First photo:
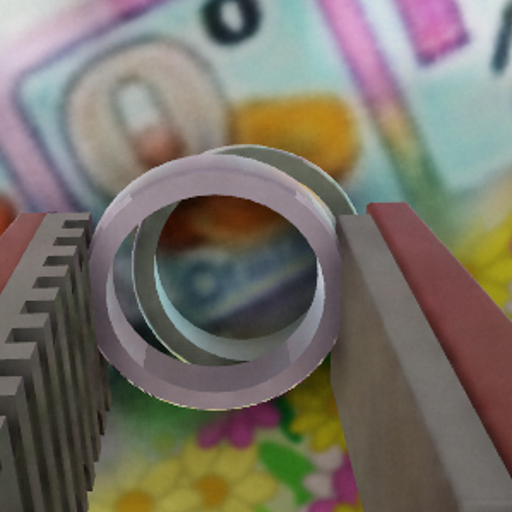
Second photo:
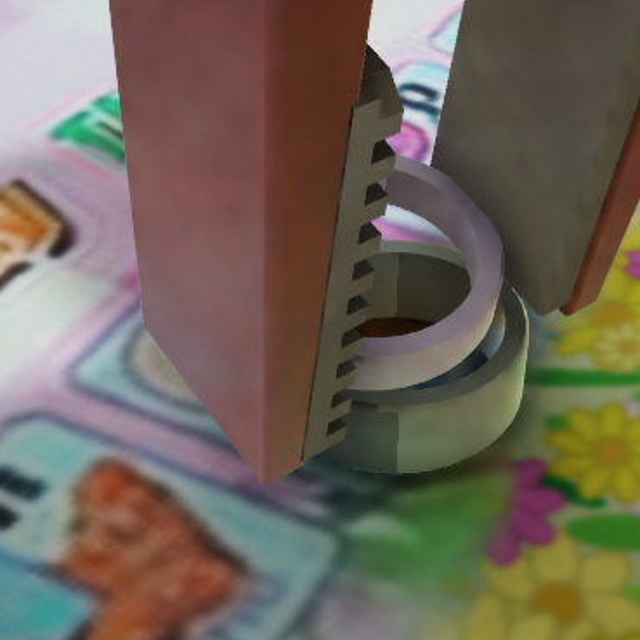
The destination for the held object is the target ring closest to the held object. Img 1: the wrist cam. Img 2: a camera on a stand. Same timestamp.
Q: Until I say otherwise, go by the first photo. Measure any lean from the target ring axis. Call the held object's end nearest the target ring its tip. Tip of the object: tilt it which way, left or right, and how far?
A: 3.2° to the left
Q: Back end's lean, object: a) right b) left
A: b
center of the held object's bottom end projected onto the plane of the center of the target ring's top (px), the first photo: (212, 266)
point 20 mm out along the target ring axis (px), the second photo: (408, 137)
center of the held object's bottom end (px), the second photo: (363, 281)
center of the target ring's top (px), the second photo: (399, 317)
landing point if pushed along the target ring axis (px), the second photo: (361, 331)
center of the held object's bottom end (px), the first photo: (215, 277)
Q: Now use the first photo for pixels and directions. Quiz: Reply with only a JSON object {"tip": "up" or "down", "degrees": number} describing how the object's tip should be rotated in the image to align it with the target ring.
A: {"tip": "down", "degrees": 12.9}
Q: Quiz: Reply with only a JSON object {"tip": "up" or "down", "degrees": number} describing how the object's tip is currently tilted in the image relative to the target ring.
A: {"tip": "up", "degrees": 12.9}
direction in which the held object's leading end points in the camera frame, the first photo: [-0.02, -0.43, 0.90]
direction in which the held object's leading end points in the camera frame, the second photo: [-0.23, 0.65, 0.72]
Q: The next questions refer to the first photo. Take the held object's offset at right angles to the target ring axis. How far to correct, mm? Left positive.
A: -4.0 mm
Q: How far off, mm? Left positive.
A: 4.0 mm
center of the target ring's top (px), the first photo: (251, 267)
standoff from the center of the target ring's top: 5.9 mm
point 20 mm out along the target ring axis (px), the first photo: (278, 313)
